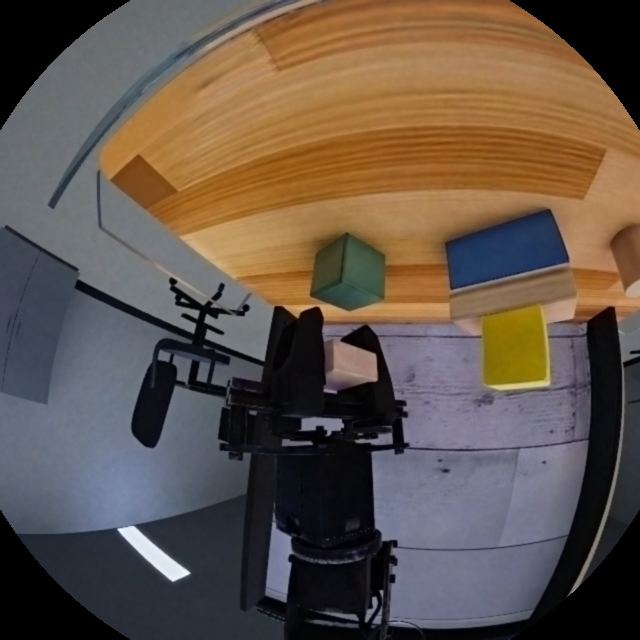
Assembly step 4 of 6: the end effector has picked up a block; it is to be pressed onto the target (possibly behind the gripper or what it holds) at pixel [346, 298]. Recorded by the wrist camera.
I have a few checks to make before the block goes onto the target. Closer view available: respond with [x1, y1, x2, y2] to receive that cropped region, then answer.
[270, 230, 430, 390]
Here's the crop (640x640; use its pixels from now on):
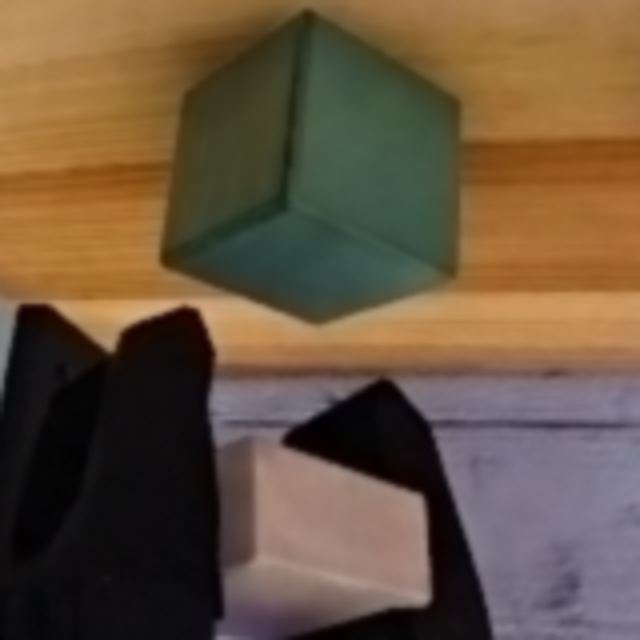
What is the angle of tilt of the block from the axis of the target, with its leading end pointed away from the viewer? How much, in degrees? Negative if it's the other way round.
+9.4
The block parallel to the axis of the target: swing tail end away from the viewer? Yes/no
yes
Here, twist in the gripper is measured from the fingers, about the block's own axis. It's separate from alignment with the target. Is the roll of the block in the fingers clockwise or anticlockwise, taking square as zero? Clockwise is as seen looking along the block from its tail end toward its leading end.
clockwise
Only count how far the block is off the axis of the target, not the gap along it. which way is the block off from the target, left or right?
left
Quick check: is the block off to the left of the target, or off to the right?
It's off to the left.
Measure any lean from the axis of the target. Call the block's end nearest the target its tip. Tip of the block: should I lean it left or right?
Right.
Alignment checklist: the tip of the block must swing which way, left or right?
right
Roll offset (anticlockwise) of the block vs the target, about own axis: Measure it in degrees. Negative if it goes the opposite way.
-5.8
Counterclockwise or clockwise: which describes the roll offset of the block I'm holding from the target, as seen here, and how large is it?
Clockwise, 5.8°.
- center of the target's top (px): (304, 275)
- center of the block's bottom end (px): (258, 496)
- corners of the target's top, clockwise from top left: (152, 267), (287, 202), (462, 285), (317, 330)
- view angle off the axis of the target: 66.8 degrees
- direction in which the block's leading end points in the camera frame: [0.00, -0.89, 0.46]
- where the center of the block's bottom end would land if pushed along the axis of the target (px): (283, 271)
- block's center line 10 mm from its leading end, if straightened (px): (249, 576)
